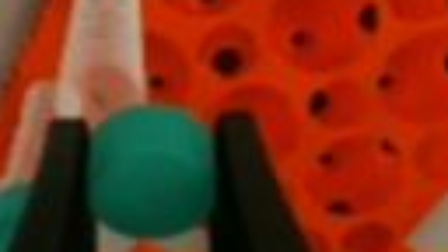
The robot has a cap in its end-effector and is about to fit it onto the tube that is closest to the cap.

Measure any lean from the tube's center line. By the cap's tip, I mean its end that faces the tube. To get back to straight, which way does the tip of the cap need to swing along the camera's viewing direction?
Away from the camera
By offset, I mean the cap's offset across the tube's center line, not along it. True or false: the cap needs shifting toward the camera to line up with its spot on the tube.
True
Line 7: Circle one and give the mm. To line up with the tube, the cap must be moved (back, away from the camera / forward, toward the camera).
Forward, toward the camera, 1.9 mm
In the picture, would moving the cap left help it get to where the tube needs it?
Yes
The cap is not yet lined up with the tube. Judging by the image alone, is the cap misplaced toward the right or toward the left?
Toward the right
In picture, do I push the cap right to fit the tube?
No
